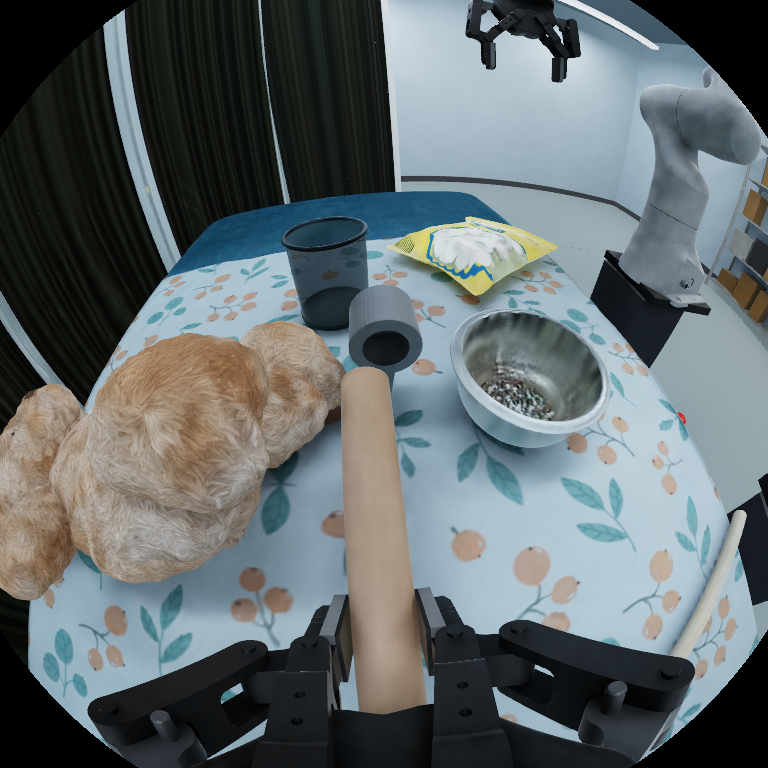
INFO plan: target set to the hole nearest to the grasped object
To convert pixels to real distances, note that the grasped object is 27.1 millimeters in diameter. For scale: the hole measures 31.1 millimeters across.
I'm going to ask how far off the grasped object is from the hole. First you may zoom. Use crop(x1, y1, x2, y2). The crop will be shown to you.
crop(230, 280, 510, 560)
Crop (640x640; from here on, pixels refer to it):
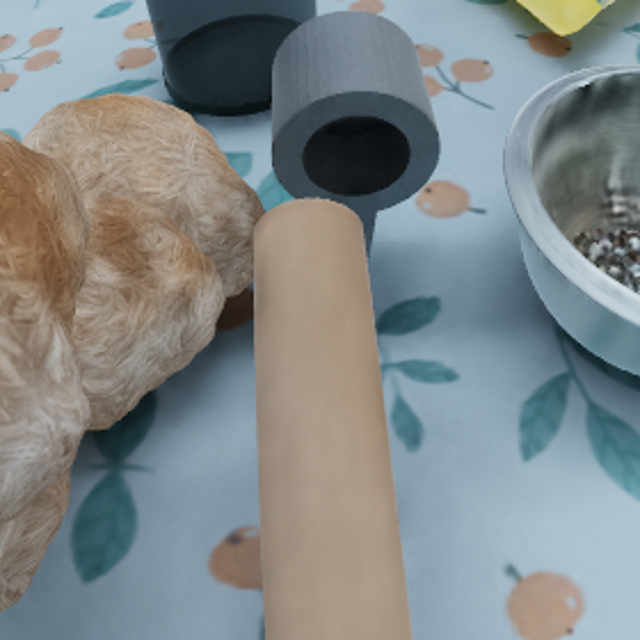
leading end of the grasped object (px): (308, 231)
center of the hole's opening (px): (356, 157)
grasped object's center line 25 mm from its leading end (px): (313, 317)
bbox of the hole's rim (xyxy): [302, 115, 410, 195]
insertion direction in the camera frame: [-0.07, -0.75, 0.66]
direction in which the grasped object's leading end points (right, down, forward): [-0.09, -0.79, 0.61]
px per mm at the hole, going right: 3.5
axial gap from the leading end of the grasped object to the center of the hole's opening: 33 mm
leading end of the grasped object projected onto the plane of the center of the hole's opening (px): (304, 144)

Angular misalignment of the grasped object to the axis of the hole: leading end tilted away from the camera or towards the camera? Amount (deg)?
3 degrees towards

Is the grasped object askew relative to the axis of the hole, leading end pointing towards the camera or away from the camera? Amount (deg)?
3 degrees towards

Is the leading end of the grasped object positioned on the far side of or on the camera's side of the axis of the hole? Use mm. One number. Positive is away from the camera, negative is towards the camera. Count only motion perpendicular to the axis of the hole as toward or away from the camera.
-7

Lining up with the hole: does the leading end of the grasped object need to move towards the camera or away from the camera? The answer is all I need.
away

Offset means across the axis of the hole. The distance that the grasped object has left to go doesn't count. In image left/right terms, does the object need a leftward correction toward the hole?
No

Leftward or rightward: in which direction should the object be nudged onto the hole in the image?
Rightward
